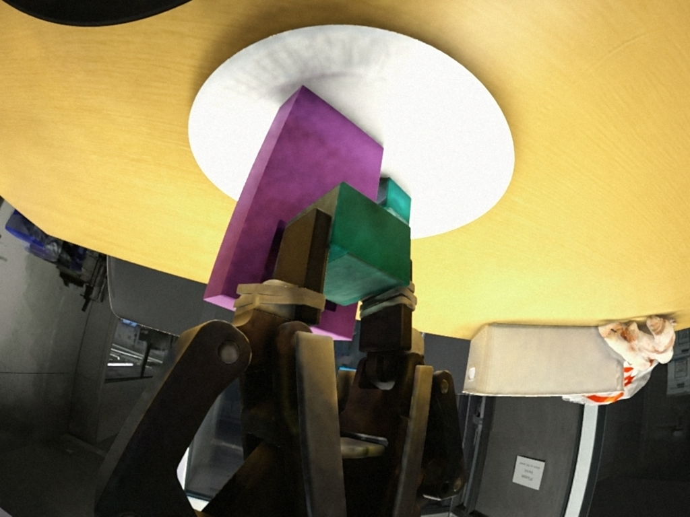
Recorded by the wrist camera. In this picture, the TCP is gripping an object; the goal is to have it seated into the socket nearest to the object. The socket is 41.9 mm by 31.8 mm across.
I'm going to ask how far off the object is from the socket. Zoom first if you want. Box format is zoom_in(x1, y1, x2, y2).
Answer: zoom_in(210, 150, 430, 370)
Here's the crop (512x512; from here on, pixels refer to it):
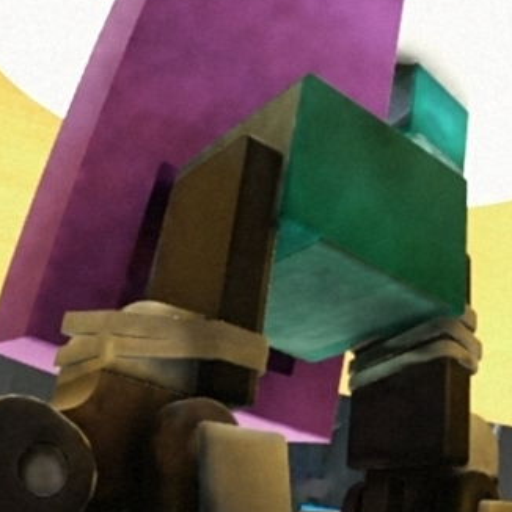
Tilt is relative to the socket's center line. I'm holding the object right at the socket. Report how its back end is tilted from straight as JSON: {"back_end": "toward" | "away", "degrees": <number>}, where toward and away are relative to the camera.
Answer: {"back_end": "away", "degrees": 2}
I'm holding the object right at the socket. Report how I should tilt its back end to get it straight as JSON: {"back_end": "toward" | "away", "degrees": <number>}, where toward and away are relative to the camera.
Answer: {"back_end": "toward", "degrees": 2}
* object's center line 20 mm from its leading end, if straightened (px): (313, 250)
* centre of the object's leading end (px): (244, 269)
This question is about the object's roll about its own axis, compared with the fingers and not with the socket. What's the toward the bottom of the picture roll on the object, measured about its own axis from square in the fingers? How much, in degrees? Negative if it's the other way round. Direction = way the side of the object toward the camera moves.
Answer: -3
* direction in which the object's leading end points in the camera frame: [-0.64, 0.30, 0.71]
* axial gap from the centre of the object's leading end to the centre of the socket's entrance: 6 mm
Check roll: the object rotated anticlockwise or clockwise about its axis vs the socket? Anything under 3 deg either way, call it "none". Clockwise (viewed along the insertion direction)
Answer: none
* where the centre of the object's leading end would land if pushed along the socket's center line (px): (226, 274)
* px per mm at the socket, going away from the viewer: 4.1
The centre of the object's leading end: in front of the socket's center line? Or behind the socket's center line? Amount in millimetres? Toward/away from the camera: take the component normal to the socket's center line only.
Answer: 0 mm
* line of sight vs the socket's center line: 36 deg
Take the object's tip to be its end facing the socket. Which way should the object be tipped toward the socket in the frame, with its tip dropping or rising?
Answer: rising
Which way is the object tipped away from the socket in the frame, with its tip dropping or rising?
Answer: dropping
